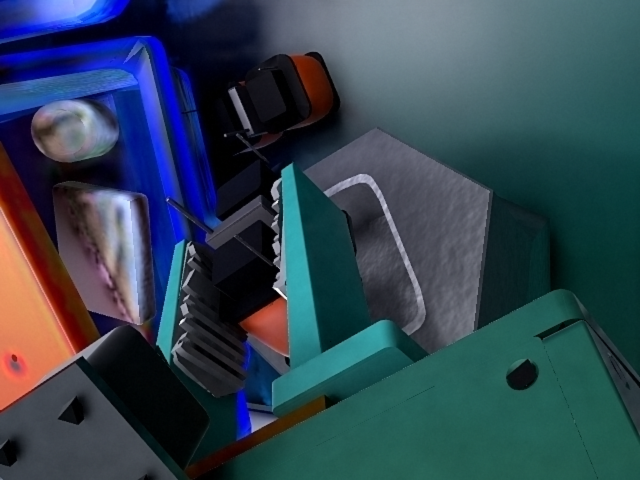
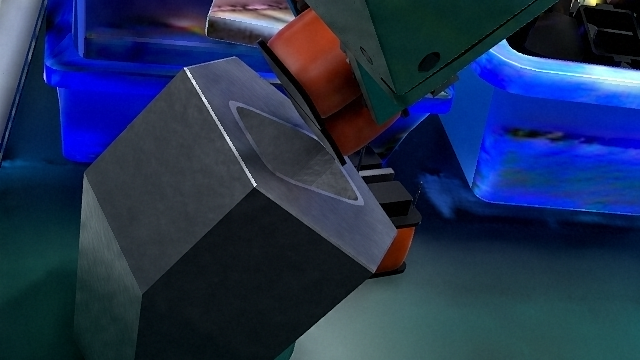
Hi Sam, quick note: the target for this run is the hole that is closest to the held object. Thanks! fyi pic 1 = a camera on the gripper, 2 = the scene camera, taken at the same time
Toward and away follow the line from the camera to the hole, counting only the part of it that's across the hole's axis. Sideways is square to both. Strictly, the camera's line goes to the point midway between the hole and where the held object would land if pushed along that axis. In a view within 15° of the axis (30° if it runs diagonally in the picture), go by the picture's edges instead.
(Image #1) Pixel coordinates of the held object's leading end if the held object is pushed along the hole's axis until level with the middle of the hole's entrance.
(340, 296)

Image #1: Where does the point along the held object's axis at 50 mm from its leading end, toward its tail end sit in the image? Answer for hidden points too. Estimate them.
(206, 193)

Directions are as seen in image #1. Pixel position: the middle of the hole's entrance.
(353, 264)

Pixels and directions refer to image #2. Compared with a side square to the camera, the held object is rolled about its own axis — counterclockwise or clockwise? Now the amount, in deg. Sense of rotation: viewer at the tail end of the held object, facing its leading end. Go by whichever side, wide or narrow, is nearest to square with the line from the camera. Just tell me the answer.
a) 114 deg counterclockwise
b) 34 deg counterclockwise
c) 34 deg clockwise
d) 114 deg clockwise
c

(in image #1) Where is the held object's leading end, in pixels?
(321, 286)

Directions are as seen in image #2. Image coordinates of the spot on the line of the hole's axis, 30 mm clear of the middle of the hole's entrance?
(363, 95)

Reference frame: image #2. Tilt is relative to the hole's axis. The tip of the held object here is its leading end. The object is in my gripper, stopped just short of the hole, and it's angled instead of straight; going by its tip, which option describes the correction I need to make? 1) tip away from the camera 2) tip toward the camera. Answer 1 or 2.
1

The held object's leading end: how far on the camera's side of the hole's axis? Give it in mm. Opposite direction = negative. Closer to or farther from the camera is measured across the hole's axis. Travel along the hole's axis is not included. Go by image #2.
2

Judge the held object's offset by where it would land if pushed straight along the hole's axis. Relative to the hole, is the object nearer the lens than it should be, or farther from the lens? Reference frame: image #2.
Nearer

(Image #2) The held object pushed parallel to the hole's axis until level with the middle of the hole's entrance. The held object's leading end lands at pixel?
(275, 132)

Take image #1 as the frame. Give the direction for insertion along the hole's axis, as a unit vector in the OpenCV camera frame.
[0.49, 0.32, 0.81]

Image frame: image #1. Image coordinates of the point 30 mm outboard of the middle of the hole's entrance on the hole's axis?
(307, 234)

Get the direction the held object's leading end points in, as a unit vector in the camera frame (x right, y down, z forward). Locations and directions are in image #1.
[0.63, 0.54, 0.56]

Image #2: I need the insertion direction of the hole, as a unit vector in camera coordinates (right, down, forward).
[-0.70, 0.65, 0.30]

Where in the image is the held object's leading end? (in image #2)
(300, 107)

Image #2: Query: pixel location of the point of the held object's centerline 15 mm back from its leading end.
(337, 80)

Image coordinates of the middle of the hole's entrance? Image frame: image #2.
(299, 155)

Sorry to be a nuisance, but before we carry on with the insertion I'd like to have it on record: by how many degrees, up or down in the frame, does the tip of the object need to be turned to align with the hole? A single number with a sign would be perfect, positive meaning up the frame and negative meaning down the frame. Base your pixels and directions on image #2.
-7°

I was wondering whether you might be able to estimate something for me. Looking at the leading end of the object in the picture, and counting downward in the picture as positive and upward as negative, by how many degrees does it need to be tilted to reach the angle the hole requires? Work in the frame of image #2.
+7°

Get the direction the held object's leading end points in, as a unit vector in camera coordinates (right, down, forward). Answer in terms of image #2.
[-0.80, 0.60, -0.04]

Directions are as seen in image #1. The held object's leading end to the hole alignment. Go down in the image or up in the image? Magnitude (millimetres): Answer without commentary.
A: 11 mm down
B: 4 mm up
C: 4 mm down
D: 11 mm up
D

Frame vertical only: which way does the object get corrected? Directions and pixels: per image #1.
Toward the top
